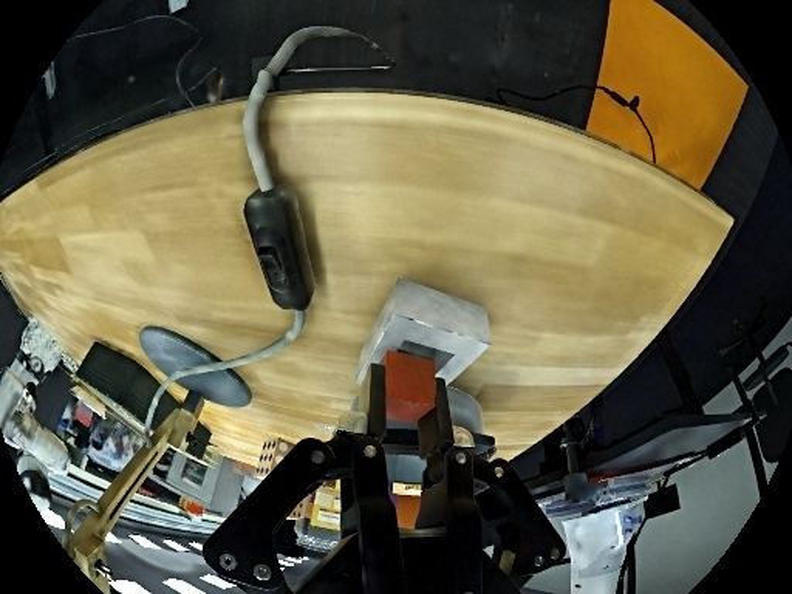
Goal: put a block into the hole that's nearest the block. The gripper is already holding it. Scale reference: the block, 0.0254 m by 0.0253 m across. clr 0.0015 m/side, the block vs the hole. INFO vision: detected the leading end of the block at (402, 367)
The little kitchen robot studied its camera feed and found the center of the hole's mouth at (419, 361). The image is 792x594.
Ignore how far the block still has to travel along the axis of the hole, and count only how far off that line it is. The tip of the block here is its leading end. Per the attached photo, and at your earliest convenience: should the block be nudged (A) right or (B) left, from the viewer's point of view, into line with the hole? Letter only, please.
A

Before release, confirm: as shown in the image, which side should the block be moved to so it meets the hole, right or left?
Right

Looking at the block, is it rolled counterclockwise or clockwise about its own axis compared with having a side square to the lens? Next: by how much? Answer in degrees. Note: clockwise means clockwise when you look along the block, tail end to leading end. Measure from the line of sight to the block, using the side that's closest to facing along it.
20.7° clockwise
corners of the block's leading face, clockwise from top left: (387, 349), (435, 360), (414, 382), (372, 372)
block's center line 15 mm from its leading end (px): (401, 392)
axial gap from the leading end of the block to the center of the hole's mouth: 4 mm
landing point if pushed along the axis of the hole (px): (403, 360)
